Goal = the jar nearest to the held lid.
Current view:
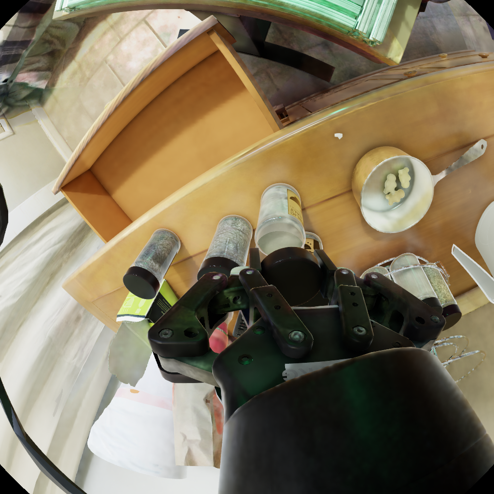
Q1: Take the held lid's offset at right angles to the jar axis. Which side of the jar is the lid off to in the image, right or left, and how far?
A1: Right, 7 mm

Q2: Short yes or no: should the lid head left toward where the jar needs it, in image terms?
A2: Yes

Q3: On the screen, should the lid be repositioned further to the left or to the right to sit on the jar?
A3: It should be repositioned further to the left.

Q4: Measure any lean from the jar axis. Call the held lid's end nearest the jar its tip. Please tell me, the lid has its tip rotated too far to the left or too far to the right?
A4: Too far to the left.

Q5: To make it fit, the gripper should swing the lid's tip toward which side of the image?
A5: Right

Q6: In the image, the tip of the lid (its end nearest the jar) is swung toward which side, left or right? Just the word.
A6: left

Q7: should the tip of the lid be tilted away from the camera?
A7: no

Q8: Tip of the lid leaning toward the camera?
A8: No

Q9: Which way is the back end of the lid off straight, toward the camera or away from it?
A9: Toward the camera, by 6°.
